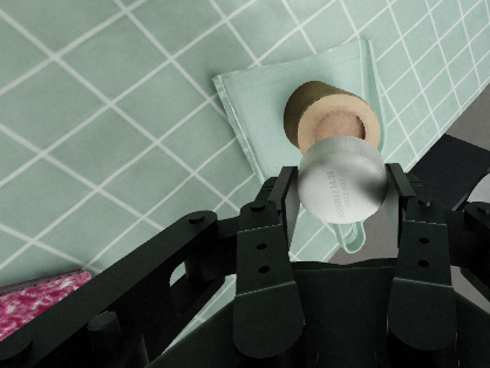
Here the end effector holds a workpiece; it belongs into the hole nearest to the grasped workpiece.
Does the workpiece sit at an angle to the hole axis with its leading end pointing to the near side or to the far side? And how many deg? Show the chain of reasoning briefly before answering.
If it were straight, the workpiece would be seen about 24° from end-on
It's seen about 39° from end-on
Its rear end leans 39 - 24 = 15° to the far side, so its leading end points to the near side
Final answer: 15° to the near side

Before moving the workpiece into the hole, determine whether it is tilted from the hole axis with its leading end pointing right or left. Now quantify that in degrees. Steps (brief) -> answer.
Leading end at (342, 170)
10 mm back along its center line: (342, 184)
If it were straight, that would be at (344, 179)
The difference has a component of 2.7 px left
At about 2.19 px/mm, that's 2.7 / 2.19 = 1.2 mm
Its rear end leans asin(1.2 / 10) = 7° that way, so its leading end points right
Final answer: 7° right

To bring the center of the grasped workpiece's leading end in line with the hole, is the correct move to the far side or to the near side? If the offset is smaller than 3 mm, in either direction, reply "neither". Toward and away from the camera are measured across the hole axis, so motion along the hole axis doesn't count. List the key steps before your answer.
Leading end at (342, 170), hole at (339, 135)
Gap along the axis ≈ 102.2 mm
Pushed straight in, it lands at (331, 118)
Its miss has a component of 18.4 px to the near side
Scale that way ≈ 1.21 px/mm
Offset = 18.4 / 1.21 = 15.2 mm
Final answer: Far side

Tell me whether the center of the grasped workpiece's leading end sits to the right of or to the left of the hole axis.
Left

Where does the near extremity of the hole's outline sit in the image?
(333, 109)

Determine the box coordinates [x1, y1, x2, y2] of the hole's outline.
[312, 109, 365, 160]

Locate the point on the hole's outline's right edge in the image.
(365, 129)

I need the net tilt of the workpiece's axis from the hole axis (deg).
16
